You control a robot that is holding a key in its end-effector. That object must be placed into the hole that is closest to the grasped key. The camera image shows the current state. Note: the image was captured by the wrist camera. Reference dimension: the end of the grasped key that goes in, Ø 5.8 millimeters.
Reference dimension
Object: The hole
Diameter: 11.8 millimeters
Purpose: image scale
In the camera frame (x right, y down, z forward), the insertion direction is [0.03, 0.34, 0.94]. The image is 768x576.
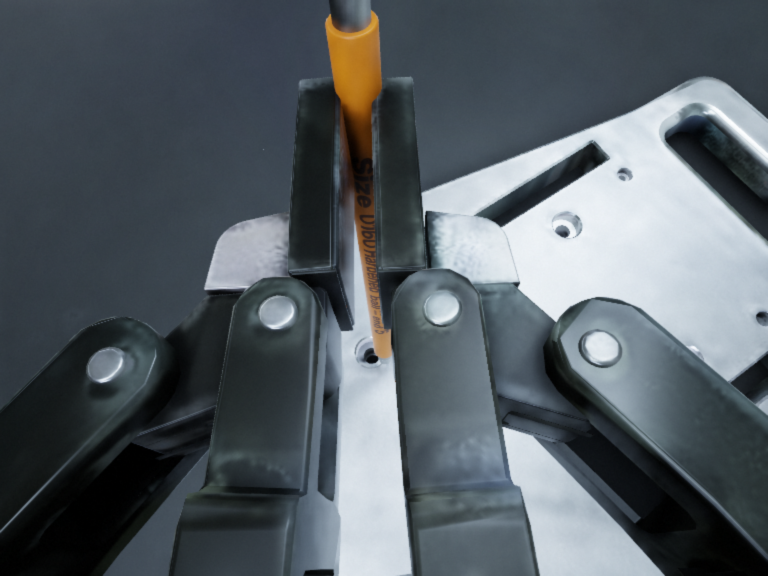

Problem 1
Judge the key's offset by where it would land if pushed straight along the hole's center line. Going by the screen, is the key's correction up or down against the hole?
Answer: The correction is up on the screen.
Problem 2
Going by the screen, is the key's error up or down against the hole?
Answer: The error is down on the screen.
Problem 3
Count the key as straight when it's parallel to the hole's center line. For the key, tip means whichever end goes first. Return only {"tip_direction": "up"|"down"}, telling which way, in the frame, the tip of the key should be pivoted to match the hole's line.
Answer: {"tip_direction": "up"}
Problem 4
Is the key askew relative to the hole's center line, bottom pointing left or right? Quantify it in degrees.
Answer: Right, 1°
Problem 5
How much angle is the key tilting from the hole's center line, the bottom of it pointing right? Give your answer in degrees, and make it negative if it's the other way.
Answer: 1
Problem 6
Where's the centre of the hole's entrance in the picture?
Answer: (370, 352)
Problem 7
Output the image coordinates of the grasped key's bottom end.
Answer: (385, 359)
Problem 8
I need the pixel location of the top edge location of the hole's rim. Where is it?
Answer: (371, 337)
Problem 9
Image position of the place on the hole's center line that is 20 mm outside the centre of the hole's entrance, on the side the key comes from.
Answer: (367, 339)
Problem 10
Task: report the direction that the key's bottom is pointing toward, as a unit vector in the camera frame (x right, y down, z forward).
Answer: [0.04, 0.47, 0.88]
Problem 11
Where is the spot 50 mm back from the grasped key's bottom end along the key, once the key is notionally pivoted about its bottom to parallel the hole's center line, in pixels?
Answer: (381, 323)
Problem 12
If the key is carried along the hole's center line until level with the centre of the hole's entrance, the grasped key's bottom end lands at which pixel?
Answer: (385, 361)
